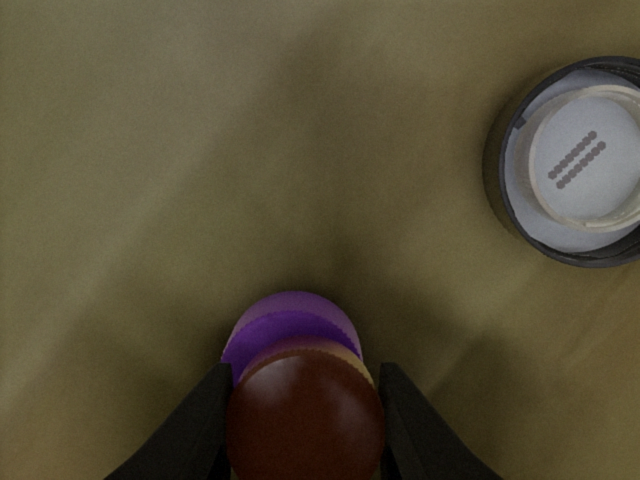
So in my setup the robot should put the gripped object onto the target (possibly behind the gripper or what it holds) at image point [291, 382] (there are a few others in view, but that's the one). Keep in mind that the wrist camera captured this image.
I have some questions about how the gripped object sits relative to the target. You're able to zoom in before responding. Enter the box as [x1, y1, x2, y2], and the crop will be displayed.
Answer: [190, 210, 460, 480]
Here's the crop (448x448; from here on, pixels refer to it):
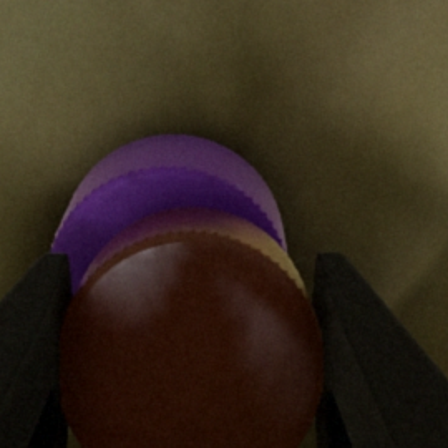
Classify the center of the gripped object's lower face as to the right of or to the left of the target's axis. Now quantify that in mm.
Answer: 3.5 mm right
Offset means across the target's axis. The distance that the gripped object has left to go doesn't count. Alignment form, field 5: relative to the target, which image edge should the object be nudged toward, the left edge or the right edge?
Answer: Left edge
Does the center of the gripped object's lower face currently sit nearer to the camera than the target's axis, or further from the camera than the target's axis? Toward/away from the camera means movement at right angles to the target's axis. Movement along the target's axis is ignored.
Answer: Further
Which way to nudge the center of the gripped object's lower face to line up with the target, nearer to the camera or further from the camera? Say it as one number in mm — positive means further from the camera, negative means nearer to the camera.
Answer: -3.3
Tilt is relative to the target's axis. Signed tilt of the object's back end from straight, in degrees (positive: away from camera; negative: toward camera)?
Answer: -10°
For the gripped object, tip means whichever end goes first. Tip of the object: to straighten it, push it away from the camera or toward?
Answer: Toward
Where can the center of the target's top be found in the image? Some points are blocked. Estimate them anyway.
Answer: (167, 286)
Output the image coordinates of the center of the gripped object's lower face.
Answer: (192, 324)
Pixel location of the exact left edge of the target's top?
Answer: (44, 275)
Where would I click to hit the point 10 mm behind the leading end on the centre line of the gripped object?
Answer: (191, 349)
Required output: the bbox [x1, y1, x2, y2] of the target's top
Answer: [45, 168, 289, 399]
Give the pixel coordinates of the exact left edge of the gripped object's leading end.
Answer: (74, 313)
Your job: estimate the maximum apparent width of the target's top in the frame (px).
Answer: 245
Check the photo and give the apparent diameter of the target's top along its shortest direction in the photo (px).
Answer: 230
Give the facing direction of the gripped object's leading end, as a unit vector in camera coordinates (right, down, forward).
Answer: [-0.01, 0.01, 1.00]
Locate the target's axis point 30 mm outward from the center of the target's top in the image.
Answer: (151, 415)
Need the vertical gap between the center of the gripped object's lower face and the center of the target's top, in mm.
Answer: 3.2
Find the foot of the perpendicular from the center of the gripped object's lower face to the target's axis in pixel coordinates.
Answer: (166, 297)
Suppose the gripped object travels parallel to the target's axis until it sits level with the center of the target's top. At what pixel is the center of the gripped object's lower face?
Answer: (192, 313)
